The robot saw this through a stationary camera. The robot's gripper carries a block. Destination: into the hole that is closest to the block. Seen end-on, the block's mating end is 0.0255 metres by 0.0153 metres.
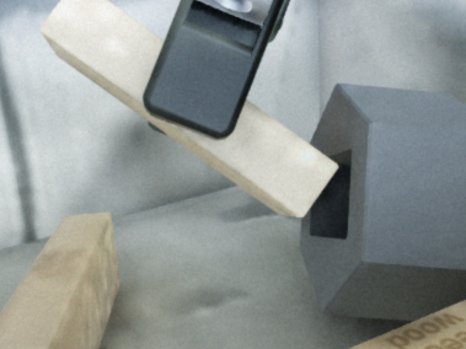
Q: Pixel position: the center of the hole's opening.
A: (328,196)
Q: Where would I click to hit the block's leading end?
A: (308,193)
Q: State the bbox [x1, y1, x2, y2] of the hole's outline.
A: [309, 148, 352, 239]
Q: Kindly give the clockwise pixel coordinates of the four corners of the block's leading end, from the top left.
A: (312,171), (341,165), (303,219), (280,216)
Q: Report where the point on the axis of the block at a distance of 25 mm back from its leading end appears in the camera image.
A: (227,134)
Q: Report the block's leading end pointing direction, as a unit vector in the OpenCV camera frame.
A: [0.81, 0.59, 0.00]
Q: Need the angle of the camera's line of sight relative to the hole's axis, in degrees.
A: 73
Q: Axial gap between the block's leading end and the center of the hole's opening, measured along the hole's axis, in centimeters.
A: 0.53 cm
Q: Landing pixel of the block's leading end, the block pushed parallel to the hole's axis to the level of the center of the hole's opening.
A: (329,195)
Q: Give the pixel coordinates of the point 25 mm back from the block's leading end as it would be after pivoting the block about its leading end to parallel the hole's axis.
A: (208,185)
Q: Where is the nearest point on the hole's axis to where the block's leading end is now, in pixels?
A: (307,195)
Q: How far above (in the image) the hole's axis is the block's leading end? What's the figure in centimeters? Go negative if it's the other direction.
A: 0.04
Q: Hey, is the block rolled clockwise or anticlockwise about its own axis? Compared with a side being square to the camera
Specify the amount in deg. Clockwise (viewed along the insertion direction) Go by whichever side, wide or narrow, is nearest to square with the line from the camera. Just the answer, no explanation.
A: 10° anticlockwise
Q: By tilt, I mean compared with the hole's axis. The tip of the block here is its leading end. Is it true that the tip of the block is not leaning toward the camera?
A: No
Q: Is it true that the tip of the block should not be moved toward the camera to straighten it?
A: Yes
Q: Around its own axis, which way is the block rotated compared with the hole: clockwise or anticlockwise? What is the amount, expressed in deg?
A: 2° clockwise
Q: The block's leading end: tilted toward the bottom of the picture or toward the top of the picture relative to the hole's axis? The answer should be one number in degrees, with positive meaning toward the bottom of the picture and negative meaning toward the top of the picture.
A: 31
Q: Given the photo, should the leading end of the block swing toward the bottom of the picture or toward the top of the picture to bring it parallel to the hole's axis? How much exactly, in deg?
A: 31° up
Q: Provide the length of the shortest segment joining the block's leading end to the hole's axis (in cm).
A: 0.05
